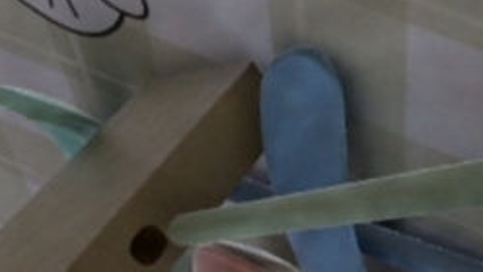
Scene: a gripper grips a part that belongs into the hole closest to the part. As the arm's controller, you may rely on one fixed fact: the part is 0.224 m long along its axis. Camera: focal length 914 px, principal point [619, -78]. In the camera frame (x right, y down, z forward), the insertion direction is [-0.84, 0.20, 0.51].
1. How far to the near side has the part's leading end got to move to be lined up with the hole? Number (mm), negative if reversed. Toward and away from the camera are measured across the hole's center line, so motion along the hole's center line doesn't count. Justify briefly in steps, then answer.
Leading end at [177, 230], hole at [148, 245]
Gap along the axis ≈ 5.2 mm
Pushed straight in, it lands at [160, 231]
Its miss has a component of 10.3 px to the far side
Scale that way ≈ 5.26 px/mm
Offset = 10.3 / 5.26 = 2.0 mm
So: 2.0
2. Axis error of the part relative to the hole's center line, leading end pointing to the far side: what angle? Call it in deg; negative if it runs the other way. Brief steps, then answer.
If it were straight, the part would be seen about 32° from end-on
It's seen about 36° from end-on
Its back end leans 36 - 32 = 4° to the far side, so its leading end points to the near side
So: -4
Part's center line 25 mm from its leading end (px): [273, 215]
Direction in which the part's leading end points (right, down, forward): [-0.86, 0.25, 0.44]
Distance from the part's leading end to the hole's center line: 3.0 mm
